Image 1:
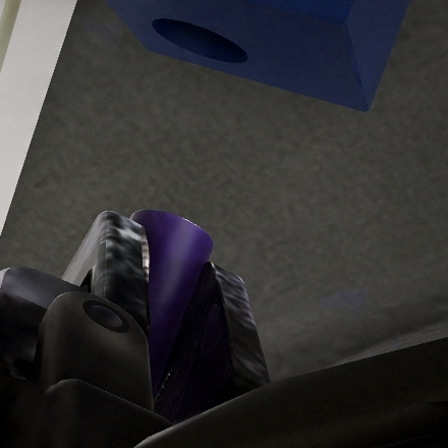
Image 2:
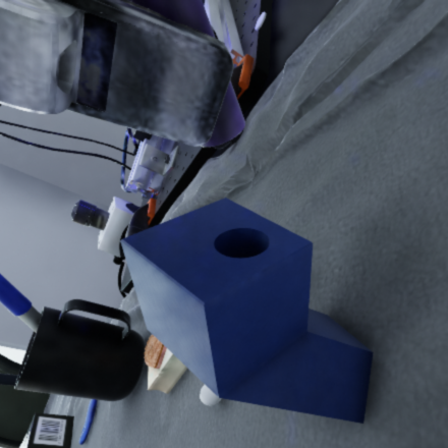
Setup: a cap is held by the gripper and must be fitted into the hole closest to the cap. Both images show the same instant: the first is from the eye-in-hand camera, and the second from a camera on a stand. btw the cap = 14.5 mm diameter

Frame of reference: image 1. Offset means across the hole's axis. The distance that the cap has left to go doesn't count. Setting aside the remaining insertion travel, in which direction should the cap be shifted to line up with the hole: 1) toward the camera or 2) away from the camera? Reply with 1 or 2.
2

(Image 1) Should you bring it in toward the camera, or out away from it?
Out away from it

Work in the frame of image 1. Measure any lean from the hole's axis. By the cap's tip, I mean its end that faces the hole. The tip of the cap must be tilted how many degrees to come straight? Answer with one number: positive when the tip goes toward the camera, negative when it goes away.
+18°

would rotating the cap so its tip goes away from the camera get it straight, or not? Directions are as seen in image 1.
no

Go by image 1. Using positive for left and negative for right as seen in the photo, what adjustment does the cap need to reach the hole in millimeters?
+7 mm

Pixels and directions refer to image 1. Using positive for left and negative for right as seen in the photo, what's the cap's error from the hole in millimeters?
-7 mm
